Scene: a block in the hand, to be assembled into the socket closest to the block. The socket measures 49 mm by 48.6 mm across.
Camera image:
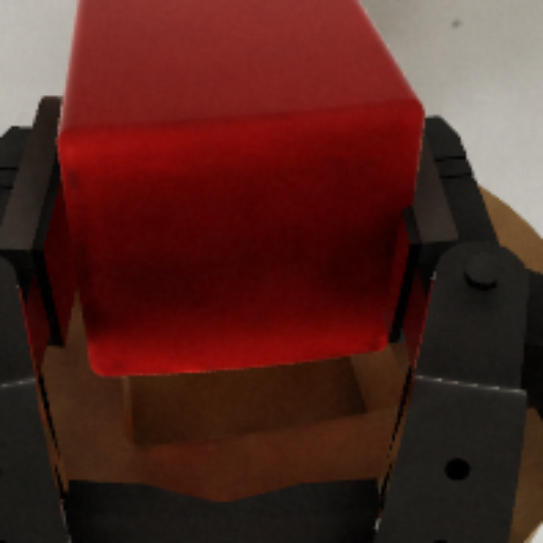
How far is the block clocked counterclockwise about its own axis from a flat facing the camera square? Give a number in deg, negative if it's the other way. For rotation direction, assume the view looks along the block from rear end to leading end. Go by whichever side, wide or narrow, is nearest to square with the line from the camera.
6
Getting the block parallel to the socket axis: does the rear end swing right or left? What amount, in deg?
1° left
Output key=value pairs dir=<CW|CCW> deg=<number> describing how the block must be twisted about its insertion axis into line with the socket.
dir=CCW deg=3
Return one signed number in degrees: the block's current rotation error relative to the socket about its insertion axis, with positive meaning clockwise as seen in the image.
3
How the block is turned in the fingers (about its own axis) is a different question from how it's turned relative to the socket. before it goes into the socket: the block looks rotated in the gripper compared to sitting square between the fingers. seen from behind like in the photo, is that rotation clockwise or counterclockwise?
counterclockwise
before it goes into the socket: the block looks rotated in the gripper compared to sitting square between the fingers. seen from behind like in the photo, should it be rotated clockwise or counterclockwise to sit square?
clockwise
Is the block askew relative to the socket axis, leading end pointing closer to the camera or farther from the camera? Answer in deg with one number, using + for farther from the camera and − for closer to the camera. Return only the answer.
-2
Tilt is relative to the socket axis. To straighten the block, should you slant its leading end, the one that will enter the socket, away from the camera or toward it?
away
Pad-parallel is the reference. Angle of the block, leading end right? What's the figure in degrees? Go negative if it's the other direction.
0
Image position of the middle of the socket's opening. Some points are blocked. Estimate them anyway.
(249, 326)
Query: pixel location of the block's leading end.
(229, 273)
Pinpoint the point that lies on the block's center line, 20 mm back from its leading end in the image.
(229, 186)
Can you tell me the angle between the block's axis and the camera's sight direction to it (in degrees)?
46
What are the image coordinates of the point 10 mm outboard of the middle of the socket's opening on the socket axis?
(249, 291)
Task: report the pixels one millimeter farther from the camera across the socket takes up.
3.9
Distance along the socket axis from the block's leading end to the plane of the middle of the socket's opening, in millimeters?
15.2 mm
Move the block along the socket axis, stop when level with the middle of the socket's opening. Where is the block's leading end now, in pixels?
(230, 327)
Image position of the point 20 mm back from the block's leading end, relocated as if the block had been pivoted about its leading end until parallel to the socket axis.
(227, 189)
